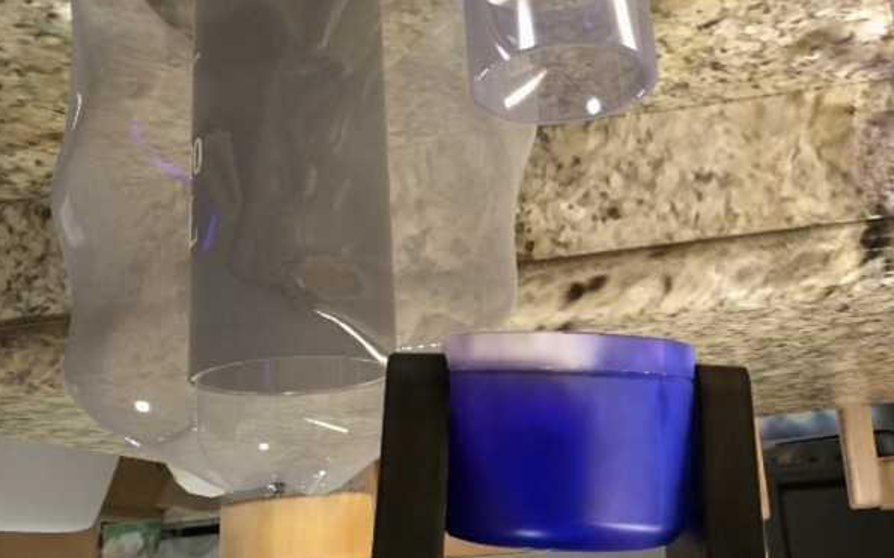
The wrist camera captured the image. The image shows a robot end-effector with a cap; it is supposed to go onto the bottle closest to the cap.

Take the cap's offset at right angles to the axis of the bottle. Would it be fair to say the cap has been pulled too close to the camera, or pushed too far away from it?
pulled
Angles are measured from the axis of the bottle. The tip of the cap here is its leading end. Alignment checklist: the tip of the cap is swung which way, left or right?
right
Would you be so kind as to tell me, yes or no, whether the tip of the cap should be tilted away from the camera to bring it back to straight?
Yes
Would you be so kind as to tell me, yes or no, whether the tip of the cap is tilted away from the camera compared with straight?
No
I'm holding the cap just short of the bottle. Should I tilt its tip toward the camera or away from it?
Away from the camera.
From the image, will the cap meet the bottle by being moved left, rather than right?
No
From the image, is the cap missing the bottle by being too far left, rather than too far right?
Yes
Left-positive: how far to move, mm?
-3 mm
